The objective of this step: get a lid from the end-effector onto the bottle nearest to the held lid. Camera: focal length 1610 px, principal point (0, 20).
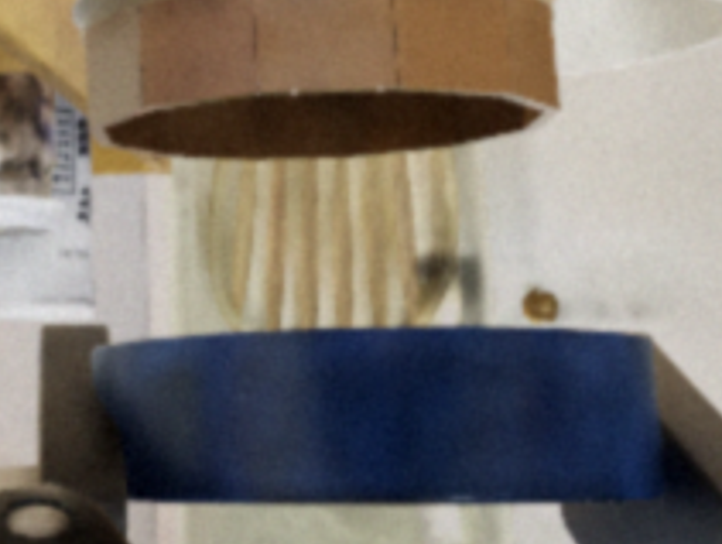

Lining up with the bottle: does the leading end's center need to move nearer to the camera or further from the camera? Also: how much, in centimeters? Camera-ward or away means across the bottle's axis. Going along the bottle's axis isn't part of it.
Unclear from this view: probably between 0.70 cm nearer and 0.40 cm further. A closer look or another angle would help.
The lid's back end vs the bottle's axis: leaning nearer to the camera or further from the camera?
Nearer
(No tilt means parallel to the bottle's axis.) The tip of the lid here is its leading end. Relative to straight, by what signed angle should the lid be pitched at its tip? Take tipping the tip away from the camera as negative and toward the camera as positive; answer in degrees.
+3°
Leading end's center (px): (362, 347)
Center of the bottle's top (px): (316, 132)
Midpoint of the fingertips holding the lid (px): (327, 405)
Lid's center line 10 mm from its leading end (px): (369, 457)
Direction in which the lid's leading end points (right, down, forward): [-0.01, -0.96, 0.26]
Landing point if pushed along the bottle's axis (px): (348, 130)
